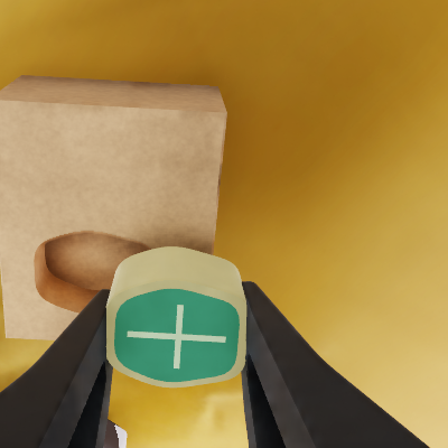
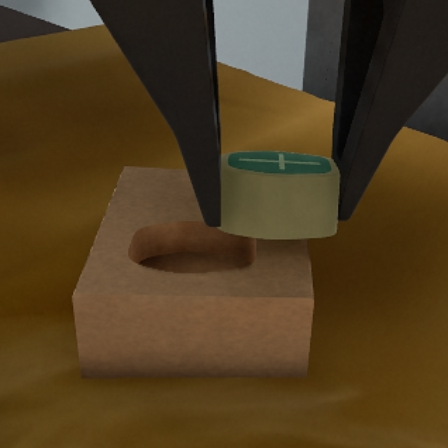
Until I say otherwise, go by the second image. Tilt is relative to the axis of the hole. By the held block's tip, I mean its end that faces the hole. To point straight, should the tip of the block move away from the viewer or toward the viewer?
away

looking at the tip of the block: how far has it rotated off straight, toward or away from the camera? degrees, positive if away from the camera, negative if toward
-10°

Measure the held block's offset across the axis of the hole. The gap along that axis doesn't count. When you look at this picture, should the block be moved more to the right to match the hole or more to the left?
left
